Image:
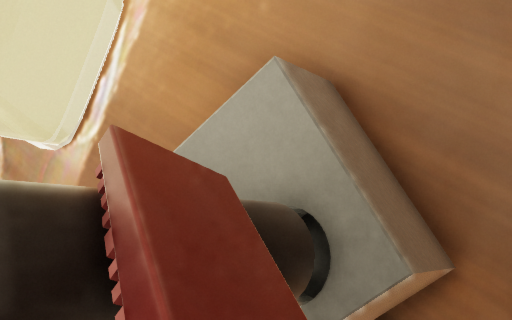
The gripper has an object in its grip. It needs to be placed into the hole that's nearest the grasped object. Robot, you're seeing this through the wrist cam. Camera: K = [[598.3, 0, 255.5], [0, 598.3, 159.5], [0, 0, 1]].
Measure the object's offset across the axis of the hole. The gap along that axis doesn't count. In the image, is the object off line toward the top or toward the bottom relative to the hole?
Toward the top

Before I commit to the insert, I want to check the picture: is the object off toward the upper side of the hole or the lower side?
It's off toward the upper side in the picture.

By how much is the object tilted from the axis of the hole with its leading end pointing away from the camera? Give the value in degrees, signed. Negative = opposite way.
+0.9

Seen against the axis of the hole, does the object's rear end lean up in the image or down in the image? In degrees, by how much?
down, 0.3 deg

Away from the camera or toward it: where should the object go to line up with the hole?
Away from it

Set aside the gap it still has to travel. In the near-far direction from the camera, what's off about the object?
It's too near the camera.

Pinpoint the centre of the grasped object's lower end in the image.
(271, 254)

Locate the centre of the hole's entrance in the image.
(285, 256)

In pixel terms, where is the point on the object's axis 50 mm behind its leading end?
(96, 264)

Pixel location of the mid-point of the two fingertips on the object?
(115, 239)

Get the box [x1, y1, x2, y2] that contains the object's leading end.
[229, 202, 317, 307]

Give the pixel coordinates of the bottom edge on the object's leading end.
(274, 308)

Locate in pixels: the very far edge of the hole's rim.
(243, 258)

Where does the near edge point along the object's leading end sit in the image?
(318, 252)

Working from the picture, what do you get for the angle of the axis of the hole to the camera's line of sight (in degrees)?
31.6 deg

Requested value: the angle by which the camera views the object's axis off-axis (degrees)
32.0 deg

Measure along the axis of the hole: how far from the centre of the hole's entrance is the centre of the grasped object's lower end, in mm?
9.3 mm

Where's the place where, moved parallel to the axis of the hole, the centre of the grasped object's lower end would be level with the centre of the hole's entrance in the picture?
(293, 253)

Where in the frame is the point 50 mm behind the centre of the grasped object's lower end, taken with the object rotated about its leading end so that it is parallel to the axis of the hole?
(92, 262)
